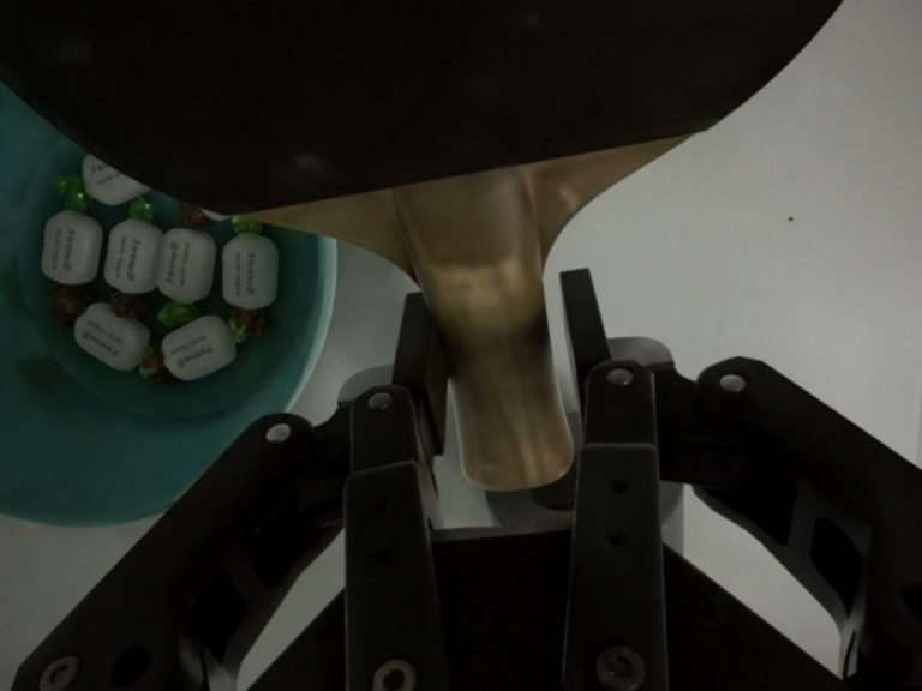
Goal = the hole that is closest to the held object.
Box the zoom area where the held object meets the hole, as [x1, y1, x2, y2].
[290, 80, 840, 630]
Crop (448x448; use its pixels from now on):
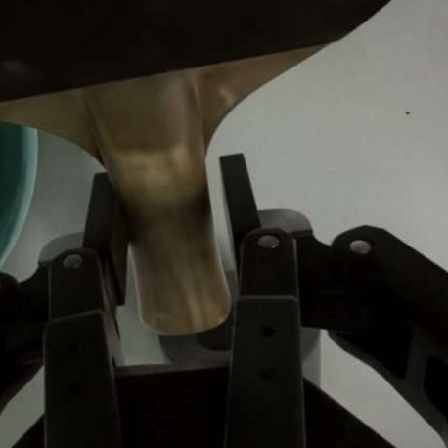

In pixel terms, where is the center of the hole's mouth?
x=236, y=320

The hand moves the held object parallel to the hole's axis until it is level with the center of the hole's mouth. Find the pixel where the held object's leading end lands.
x=189, y=329

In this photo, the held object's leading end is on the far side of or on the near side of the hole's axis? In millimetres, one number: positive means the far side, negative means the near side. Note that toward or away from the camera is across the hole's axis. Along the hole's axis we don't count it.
-1.7

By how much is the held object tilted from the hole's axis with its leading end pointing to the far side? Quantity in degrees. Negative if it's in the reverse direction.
+13

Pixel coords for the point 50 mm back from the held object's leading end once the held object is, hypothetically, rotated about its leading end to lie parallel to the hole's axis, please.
x=163, y=188

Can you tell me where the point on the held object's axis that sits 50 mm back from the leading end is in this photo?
x=165, y=210

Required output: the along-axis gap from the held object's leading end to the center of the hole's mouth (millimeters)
13.1 mm

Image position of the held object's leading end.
x=184, y=304

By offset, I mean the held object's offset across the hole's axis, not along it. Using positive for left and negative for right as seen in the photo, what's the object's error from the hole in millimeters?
+18.3 mm

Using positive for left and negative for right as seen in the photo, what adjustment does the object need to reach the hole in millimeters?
-18.3 mm

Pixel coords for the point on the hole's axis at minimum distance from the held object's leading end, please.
x=233, y=294

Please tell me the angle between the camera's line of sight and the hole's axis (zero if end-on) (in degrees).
45°
